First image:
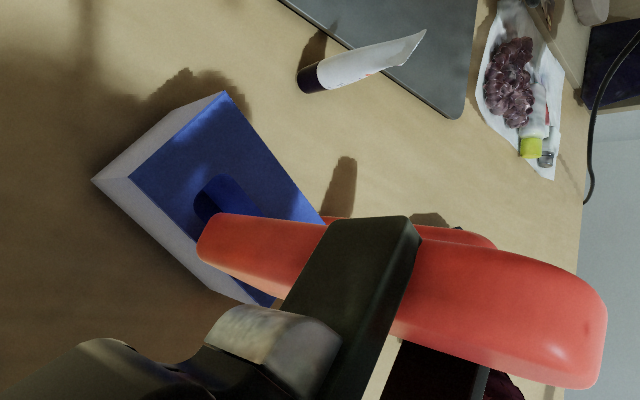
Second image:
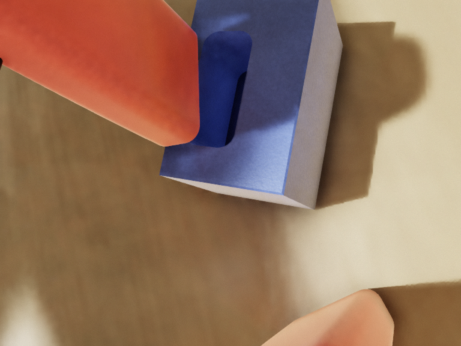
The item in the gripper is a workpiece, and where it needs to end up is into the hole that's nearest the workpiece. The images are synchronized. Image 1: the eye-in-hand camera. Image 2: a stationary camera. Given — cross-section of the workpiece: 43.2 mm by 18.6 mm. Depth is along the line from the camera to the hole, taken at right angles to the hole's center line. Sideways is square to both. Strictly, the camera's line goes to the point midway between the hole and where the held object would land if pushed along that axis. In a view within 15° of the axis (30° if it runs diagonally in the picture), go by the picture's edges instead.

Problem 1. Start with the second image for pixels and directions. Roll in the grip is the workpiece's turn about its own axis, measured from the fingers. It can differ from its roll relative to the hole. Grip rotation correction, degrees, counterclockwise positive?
-14°
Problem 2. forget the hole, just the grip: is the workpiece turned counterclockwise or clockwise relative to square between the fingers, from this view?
counterclockwise
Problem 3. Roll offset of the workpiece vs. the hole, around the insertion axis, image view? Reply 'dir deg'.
ccw 15
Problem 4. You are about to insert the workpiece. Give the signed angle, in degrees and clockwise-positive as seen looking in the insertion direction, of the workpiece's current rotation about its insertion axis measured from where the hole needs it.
-15°
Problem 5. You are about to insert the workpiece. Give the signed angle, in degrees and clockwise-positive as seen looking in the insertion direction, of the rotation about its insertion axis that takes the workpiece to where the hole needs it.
+15°
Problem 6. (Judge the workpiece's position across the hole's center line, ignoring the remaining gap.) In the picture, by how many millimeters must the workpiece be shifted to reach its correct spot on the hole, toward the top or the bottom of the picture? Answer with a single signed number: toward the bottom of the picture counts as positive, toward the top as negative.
-9.3 mm
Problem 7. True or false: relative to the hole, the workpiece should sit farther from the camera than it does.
False
